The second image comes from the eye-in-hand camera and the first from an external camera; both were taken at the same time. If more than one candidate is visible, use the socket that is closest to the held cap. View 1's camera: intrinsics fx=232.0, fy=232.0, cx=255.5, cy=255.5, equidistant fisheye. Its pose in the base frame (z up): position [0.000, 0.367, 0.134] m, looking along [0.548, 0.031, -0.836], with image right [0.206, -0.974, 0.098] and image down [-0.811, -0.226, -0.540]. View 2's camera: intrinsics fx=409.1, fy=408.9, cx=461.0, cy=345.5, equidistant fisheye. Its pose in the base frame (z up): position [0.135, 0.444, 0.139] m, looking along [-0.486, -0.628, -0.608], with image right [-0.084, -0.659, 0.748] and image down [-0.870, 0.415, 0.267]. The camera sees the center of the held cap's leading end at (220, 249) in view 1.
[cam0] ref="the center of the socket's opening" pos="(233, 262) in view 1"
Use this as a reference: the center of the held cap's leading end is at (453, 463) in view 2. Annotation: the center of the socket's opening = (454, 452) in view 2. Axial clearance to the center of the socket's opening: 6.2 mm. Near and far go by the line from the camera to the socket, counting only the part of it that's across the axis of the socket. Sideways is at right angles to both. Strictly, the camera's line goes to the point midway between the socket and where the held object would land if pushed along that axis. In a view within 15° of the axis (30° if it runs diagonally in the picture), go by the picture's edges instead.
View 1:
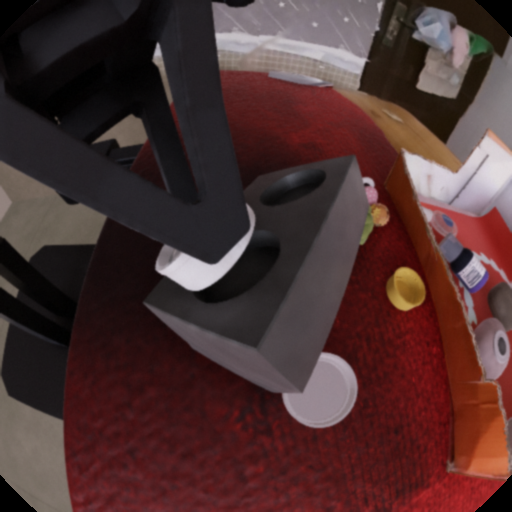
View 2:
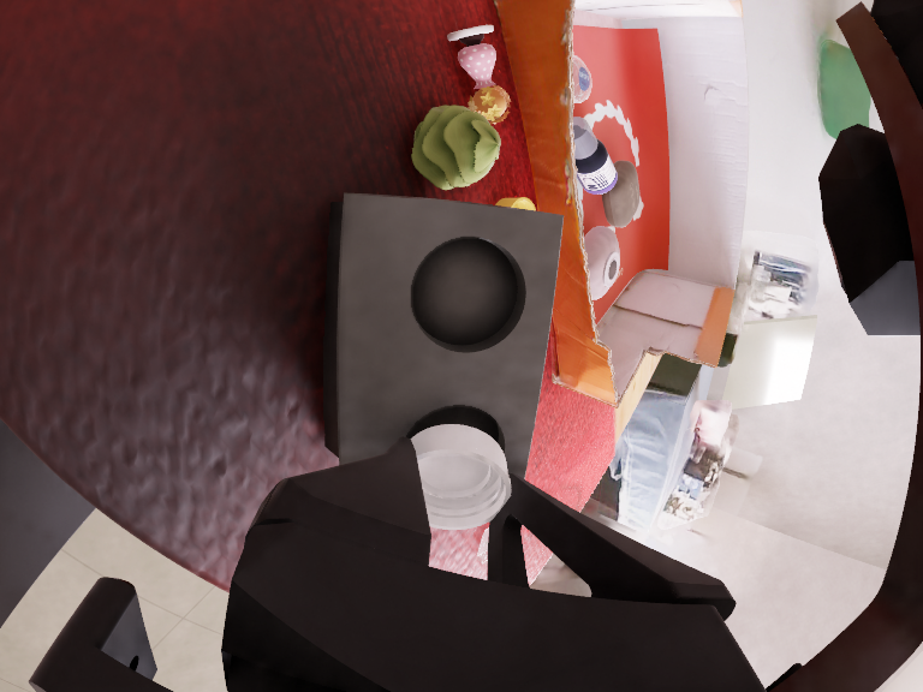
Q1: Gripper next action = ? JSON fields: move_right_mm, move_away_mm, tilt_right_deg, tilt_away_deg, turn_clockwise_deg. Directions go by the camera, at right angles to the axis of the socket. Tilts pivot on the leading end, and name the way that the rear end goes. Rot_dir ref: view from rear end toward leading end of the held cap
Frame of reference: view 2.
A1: {"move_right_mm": 1.6, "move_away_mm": 0.3, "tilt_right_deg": 14, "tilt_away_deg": -7, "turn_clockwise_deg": 0}

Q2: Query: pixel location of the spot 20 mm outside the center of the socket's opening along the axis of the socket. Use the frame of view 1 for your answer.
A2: (200, 215)

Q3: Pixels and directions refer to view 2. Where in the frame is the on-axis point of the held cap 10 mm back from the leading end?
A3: (452, 485)

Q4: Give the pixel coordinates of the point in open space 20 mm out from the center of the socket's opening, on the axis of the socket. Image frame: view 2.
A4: (466, 486)

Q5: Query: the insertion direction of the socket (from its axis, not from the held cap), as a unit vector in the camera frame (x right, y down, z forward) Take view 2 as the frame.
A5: [-0.18, -0.27, 0.94]

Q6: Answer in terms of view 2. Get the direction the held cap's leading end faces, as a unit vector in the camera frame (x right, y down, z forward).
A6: [0.02, -0.43, 0.90]

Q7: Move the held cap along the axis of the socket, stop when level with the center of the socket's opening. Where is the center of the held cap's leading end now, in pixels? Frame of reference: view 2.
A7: (449, 453)

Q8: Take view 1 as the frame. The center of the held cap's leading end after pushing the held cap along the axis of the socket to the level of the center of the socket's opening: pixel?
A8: (229, 262)

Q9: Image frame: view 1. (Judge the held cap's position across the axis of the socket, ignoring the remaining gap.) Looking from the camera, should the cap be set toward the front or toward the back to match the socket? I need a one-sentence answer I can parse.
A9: It should be set toward the front.

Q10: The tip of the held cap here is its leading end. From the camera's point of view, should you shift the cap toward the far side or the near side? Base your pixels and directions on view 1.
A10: The near side
